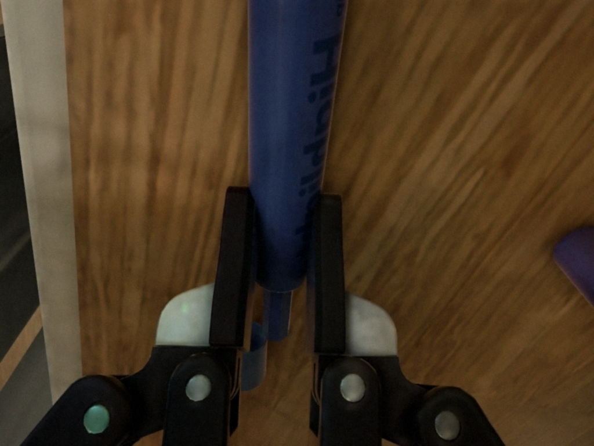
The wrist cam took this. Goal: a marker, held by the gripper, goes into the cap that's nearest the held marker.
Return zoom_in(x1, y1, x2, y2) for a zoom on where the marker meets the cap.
zoom_in(200, 250, 380, 430)
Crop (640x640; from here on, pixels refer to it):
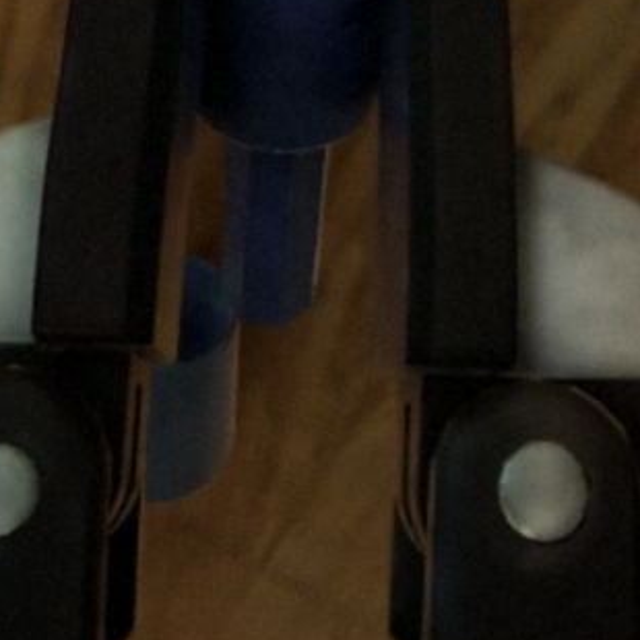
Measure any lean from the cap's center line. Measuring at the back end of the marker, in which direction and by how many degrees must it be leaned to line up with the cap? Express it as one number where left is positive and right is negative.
-5°
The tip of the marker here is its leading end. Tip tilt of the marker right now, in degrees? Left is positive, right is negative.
-5°
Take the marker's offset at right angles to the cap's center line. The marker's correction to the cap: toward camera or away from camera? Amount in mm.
Away from camera, 9 mm.
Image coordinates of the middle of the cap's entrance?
(169, 307)
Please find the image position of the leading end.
(268, 286)
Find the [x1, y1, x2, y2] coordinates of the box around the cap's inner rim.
[105, 256, 232, 362]
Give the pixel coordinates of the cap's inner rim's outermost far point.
(179, 256)
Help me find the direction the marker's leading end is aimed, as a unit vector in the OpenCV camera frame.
[-0.08, 0.80, 0.60]
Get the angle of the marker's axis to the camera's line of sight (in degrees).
38°
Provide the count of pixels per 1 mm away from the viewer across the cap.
8.0
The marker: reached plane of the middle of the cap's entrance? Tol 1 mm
no
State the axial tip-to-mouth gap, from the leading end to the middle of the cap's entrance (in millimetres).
17 mm
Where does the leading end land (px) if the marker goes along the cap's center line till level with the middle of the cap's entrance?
(248, 393)
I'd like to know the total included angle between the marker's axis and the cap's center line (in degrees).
5°
